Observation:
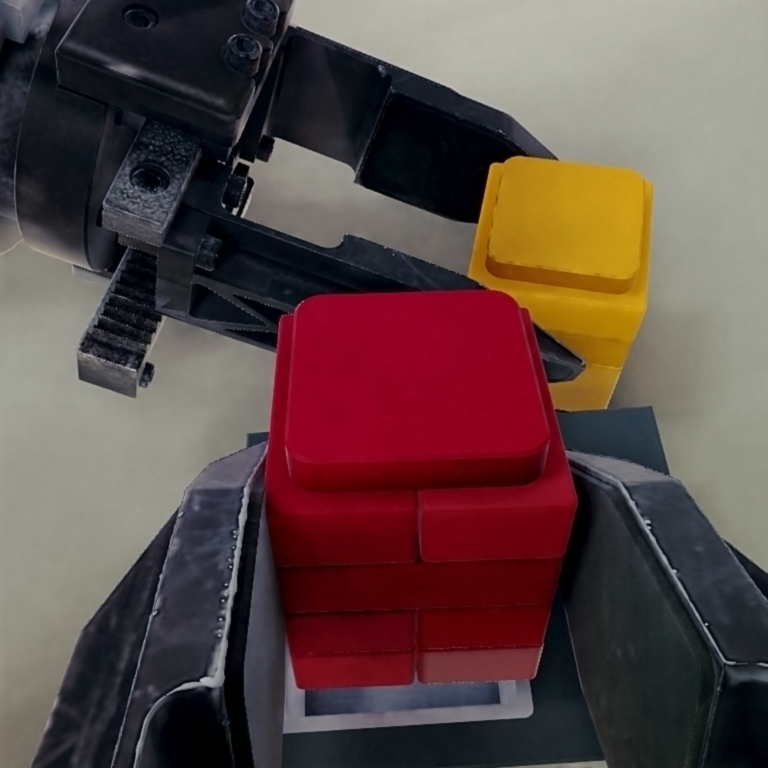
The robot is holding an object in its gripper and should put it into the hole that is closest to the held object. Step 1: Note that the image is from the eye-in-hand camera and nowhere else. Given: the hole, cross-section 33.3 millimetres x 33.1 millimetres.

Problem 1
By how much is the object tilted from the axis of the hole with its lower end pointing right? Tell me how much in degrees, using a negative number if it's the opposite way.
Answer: -2
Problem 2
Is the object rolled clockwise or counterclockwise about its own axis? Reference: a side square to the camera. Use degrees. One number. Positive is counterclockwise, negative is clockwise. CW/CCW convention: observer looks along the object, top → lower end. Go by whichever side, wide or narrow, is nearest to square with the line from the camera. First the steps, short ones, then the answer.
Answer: Across its lower end, its midline runs from (299, 586) to (518, 577)
Square to the camera, that would run from (300, 579) to (519, 584)
So it's rolled about 4° counterclockwise
=> +4
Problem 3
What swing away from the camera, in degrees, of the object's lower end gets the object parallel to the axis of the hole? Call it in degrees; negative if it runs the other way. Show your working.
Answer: If it were straight, the object would be seen about 17° from end-on
It's seen about 32° from end-on
Its top leans 32 - 17 = 15° farther from the camera, so its lower end points closer to the camera
=> +15
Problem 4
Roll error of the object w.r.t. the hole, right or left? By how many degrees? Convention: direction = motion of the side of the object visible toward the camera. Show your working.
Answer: Across its lower end, its midline runs from (299, 586) to (518, 577)
Matched to the hole, that would run from (299, 587) to (518, 576)
So it's rolled about 1° left
=> left, 1°
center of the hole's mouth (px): (394, 596)
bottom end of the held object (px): (409, 582)
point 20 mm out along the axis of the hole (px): (390, 552)
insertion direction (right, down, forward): [0.04, 0.52, 0.86]
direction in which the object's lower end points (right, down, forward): [0.01, 0.72, 0.69]
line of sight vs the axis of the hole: 16°
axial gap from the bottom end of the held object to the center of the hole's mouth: 6.7 mm
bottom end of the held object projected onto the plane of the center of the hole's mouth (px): (409, 595)
